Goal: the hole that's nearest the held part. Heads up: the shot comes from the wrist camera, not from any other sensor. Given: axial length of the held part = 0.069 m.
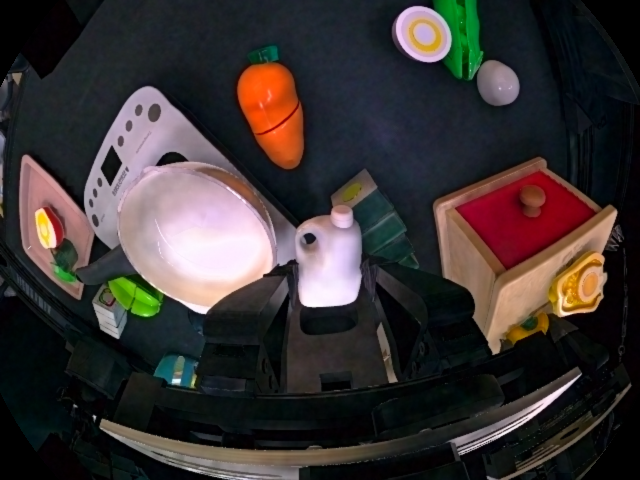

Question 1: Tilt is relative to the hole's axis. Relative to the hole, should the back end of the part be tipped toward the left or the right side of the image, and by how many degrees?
Toward the left side, 4 degrees
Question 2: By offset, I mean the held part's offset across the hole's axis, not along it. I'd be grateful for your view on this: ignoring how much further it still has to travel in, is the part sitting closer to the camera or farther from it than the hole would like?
farther
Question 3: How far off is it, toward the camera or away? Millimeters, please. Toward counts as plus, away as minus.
-6 mm
